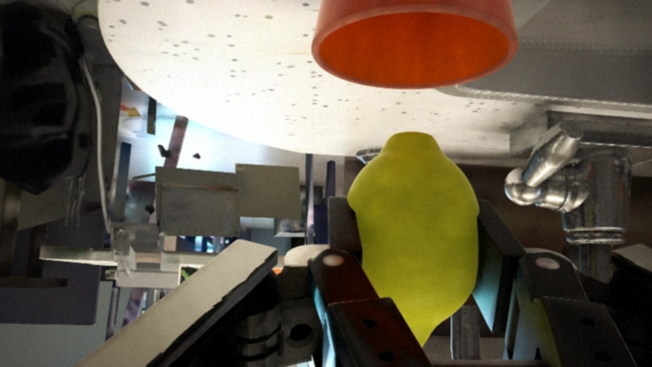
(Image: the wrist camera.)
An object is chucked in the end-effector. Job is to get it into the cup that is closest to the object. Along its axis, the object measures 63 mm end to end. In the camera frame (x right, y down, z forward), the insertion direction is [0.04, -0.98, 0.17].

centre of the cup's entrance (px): x=412, y=56
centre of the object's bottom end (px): x=411, y=133
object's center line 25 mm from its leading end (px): x=411, y=217
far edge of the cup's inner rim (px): x=411, y=87
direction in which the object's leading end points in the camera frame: [0.03, -0.98, 0.17]
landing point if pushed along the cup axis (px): x=412, y=66
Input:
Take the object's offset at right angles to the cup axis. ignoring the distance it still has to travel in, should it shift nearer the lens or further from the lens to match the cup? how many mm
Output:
nearer the lens, 8 mm
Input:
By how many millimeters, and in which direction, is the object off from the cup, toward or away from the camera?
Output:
8 mm away from the camera
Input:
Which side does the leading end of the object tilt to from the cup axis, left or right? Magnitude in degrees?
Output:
1 deg left
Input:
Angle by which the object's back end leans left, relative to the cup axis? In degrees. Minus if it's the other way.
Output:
-1
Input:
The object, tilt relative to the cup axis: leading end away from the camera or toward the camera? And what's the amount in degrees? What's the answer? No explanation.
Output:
0 deg
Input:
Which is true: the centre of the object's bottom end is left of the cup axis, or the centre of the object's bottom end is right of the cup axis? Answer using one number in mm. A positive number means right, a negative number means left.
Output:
0
